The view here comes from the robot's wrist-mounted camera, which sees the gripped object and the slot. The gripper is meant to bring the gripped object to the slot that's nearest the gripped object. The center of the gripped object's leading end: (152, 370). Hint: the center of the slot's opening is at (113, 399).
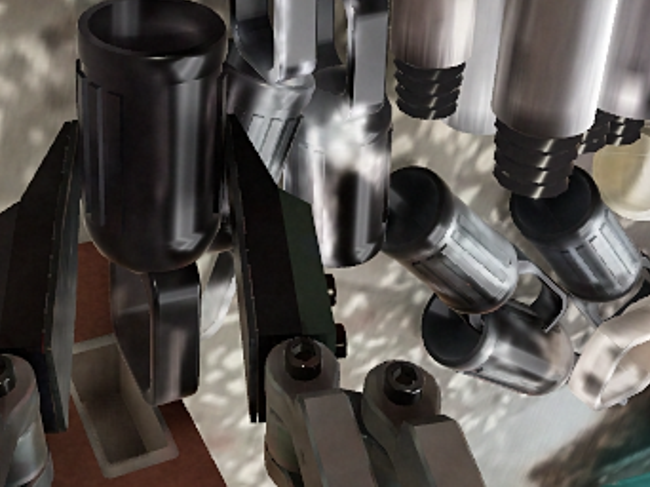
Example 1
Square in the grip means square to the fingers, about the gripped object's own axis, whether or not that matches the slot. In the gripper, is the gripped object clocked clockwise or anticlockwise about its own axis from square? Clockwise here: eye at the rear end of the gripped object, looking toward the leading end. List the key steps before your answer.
Across its leading end, its midline runs from (130, 376) to (173, 364)
Square in the fingers, that would run from (129, 370) to (175, 371)
So it's rolled about 21° anticlockwise
Answer: anticlockwise
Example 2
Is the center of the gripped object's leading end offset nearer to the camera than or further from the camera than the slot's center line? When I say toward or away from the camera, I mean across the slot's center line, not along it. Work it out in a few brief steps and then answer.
Leading end at (152, 370), slot at (113, 399)
Gap along the axis ≈ 4.8 mm
Pushed straight in, it lands at (152, 387)
Its miss has a component of 11.9 px further from the camera
Scale that way ≈ 3.57 px/mm
Offset = 11.9 / 3.57 = 3.3 mm
Answer: further
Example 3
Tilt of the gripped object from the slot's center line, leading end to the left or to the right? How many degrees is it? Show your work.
Leading end at (152, 370)
50 mm back along its center line: (158, 175)
If it were straight, that would be at (155, 178)
The difference has a component of 3.3 px to the right
At about 5.15 px/mm, that's 3.3 / 5.15 = 0.6 mm
Its rear end leans asin(0.6 / 50) = 1° that way, so its leading end points to the left
Answer: 1 deg left
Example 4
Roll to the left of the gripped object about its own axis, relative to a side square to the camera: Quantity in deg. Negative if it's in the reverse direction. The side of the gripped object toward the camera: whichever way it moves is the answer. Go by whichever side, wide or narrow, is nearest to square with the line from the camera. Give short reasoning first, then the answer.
Across its leading end, its midline runs from (130, 376) to (173, 364)
Square to the camera, that would run from (129, 370) to (175, 371)
So it's rolled about 23° to the right
Answer: -23
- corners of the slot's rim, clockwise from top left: (62, 356), (120, 341), (170, 446), (106, 466)
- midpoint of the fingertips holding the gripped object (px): (151, 127)
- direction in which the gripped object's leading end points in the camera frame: [-0.04, 0.91, 0.42]
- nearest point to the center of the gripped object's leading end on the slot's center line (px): (113, 382)
